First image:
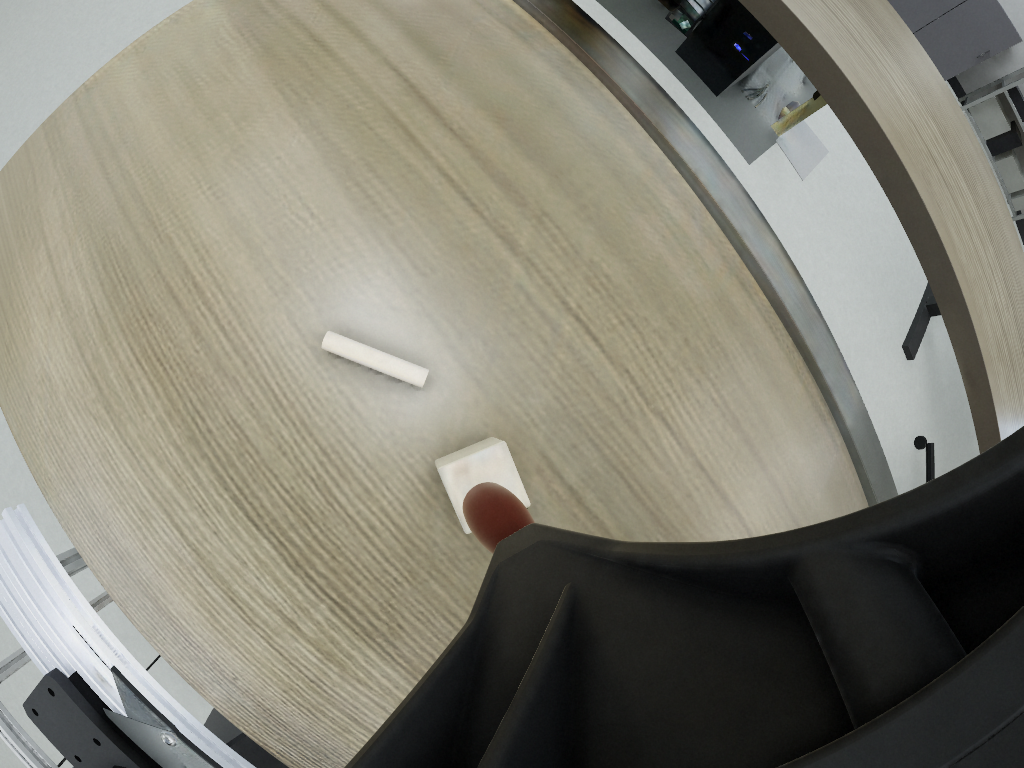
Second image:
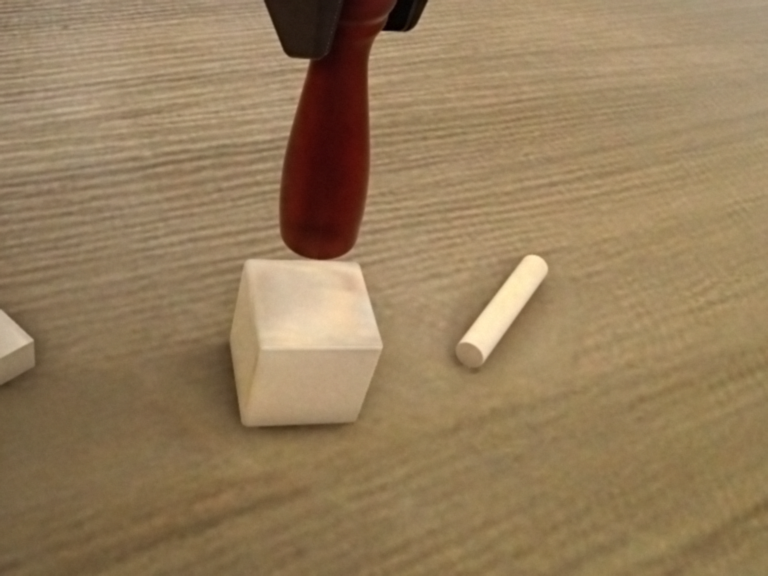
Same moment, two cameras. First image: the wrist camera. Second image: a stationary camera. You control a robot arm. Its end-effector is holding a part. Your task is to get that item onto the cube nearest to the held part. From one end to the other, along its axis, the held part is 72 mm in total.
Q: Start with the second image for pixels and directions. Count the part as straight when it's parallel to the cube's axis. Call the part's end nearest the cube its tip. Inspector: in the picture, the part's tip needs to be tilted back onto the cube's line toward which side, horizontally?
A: Left
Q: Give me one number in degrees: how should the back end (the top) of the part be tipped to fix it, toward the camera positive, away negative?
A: -4°
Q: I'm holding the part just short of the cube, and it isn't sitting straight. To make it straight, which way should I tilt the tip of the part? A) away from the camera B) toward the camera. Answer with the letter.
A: B
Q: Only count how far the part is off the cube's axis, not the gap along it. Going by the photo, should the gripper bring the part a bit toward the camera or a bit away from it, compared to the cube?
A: A bit toward the camera, 2.9 mm.
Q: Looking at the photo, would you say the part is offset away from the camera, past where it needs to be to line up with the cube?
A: Yes
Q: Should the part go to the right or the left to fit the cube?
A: It should go to the right.
